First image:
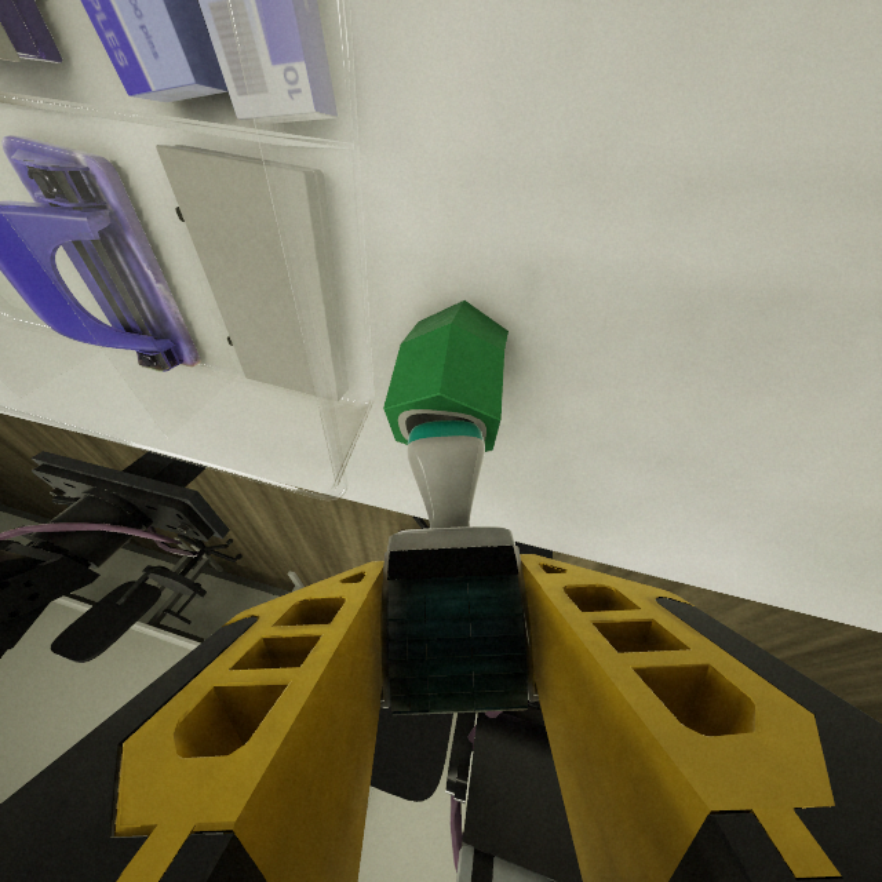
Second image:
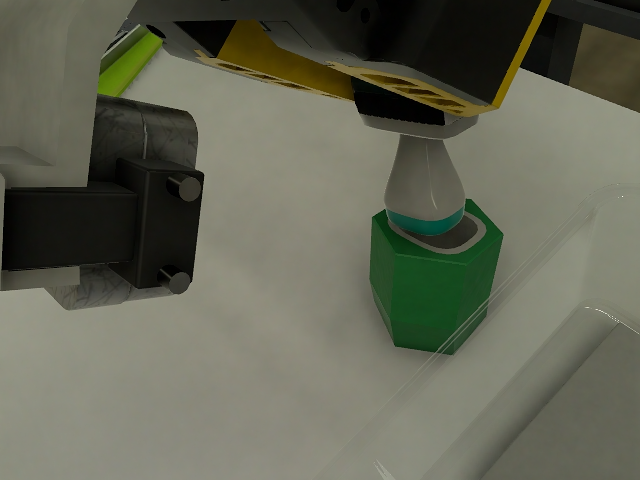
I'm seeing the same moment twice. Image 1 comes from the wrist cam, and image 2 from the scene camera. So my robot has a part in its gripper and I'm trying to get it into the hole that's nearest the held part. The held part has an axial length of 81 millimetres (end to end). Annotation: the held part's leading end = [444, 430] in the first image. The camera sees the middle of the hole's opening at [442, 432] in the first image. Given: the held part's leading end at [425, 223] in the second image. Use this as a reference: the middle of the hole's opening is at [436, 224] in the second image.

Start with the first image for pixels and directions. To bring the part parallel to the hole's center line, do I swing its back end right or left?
left
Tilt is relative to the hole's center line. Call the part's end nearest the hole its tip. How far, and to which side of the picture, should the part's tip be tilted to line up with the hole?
10° to the right
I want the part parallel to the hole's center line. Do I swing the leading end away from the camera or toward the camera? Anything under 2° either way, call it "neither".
neither
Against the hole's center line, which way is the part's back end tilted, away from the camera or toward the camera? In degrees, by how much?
toward, 1°
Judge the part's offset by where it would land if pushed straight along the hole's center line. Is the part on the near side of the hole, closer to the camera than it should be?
Yes
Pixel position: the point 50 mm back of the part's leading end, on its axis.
[452, 577]
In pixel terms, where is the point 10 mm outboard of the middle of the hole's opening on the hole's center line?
[438, 454]
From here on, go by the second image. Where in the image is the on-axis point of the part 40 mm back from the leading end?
[418, 119]
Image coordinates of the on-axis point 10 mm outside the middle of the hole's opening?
[439, 202]
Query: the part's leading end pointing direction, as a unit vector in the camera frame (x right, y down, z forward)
[0.15, 0.85, 0.50]
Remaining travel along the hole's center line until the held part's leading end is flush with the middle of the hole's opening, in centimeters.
0.22 cm
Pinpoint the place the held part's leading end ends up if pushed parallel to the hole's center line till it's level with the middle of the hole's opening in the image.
[424, 228]
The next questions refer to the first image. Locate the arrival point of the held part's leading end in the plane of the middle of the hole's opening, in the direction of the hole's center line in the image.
[445, 425]
